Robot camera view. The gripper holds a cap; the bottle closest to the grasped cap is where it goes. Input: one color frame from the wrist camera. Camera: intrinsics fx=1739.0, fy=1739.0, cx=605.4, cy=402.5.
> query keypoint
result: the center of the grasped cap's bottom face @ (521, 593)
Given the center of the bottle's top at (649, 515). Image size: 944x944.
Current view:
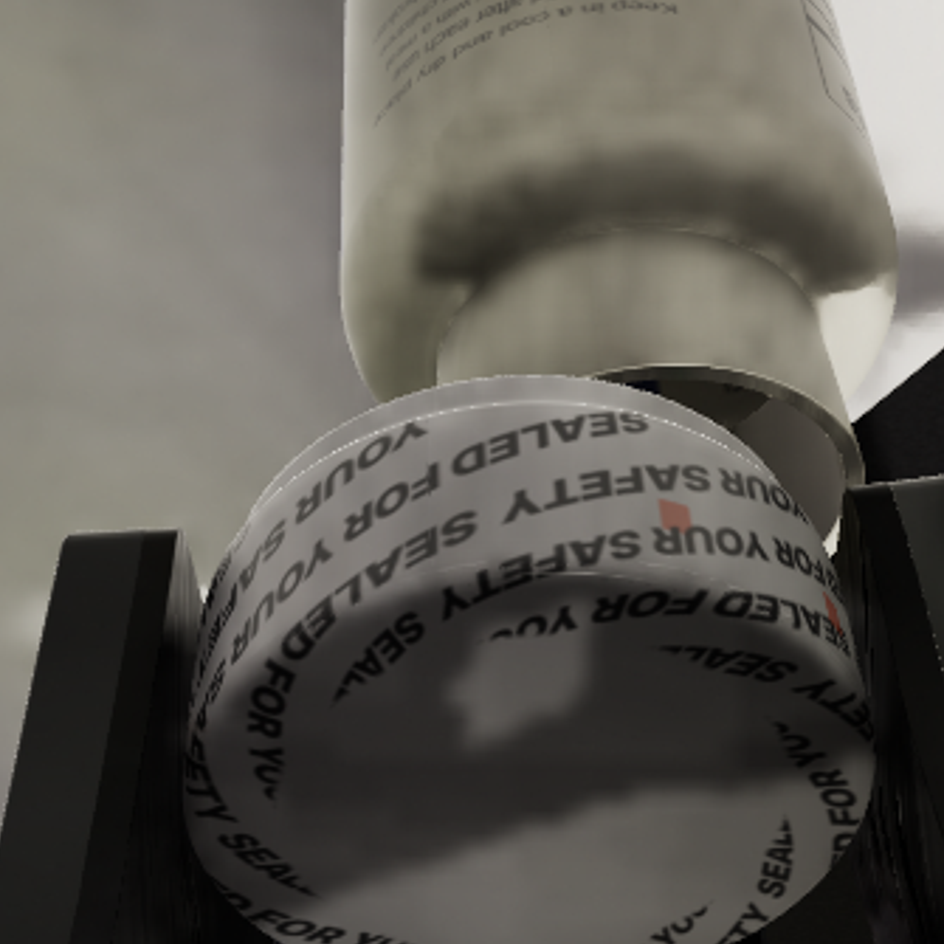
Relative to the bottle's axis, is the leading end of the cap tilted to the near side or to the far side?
Far side

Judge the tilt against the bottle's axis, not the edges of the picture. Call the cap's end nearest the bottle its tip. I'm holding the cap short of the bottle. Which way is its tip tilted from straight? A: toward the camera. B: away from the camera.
B

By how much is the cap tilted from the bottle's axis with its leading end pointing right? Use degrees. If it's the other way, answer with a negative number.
-1

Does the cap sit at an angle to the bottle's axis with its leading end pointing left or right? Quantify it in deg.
1 deg left

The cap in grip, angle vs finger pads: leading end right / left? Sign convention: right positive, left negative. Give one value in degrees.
0

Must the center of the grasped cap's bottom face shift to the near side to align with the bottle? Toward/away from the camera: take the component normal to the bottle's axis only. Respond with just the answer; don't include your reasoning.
No

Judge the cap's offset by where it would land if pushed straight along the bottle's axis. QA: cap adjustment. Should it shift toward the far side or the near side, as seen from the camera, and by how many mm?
Far side, 11 mm

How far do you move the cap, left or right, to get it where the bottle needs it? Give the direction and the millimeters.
9 mm right

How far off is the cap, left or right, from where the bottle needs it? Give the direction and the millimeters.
9 mm left
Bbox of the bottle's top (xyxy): [429, 366, 866, 637]
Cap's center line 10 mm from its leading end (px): (529, 713)
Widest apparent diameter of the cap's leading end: 576 px
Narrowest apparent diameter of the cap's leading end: 401 px
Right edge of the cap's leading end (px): (805, 563)
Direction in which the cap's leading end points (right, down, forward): [-0.09, -0.64, 0.76]
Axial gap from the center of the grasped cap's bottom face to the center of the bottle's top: 14 mm
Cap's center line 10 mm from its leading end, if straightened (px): (529, 727)
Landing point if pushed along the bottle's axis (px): (511, 429)
